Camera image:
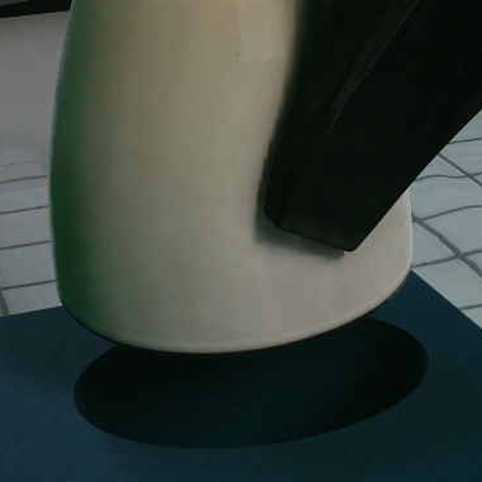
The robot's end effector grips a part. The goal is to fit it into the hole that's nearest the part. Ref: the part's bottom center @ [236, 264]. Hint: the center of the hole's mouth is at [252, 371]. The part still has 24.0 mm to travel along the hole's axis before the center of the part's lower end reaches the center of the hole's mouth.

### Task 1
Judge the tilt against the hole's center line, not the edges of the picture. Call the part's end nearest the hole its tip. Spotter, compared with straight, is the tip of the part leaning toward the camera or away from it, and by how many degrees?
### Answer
Away from the camera, 11°

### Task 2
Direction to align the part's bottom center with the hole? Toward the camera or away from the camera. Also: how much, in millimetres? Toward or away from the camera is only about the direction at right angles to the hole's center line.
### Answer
Toward, 3 mm

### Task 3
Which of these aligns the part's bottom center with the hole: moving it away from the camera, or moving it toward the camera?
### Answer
Toward

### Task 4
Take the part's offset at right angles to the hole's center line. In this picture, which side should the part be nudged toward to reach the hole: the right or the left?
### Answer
It should be nudged toward the right.

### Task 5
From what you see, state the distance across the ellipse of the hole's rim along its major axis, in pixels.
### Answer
355 px

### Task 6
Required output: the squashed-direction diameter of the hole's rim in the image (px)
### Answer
137 px

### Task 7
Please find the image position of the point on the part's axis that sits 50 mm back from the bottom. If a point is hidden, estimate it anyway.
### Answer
[217, 48]

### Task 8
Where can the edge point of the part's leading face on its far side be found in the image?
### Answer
[228, 182]

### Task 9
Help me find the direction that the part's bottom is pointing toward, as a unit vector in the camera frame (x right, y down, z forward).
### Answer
[0.00, 0.84, 0.54]

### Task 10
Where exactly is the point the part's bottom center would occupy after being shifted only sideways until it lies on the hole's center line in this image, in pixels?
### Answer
[241, 268]

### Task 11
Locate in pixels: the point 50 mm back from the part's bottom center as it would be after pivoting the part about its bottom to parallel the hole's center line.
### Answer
[211, 33]

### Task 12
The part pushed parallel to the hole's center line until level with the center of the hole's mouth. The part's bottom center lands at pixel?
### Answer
[247, 366]

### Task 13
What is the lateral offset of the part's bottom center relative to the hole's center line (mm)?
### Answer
3 mm
